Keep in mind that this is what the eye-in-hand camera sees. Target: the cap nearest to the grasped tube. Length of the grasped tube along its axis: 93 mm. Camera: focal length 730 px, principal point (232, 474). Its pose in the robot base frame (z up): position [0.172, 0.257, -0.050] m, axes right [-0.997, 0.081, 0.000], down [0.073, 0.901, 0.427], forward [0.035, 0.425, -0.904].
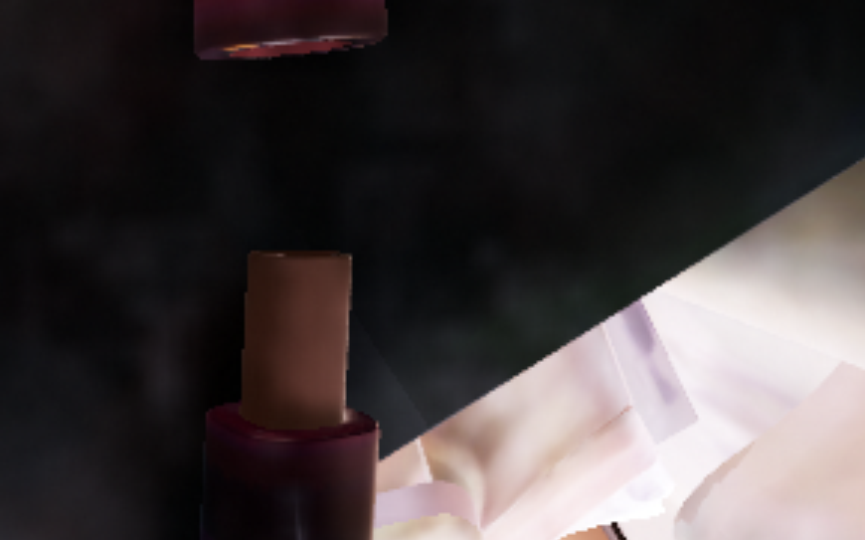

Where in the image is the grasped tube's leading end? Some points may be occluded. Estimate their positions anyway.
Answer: (299, 252)

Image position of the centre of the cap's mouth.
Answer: (290, 49)

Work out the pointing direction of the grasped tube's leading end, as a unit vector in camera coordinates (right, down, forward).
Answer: [0.02, -0.93, -0.36]

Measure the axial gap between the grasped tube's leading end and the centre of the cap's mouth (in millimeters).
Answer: 20 mm

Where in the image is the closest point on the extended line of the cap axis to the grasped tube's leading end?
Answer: (298, 252)

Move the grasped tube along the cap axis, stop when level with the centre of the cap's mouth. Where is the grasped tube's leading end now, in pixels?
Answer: (291, 49)

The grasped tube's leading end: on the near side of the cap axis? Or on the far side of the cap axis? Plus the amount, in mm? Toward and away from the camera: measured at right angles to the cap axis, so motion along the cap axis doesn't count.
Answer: Unclear from this view: probably between 6 mm to the near side and 8 mm to the far side. A closer look or another angle would help.

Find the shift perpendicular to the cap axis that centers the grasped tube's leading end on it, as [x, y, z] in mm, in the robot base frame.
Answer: [0.2, 0.0, 0.2]

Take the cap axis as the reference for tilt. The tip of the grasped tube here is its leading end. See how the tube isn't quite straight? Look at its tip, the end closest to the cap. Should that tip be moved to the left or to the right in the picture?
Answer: Left

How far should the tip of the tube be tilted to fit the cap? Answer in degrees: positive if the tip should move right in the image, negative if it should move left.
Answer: -5°

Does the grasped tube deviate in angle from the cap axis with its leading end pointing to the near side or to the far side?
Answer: Far side

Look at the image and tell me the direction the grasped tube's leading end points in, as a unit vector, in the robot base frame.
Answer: [-0.10, -0.99, -0.07]
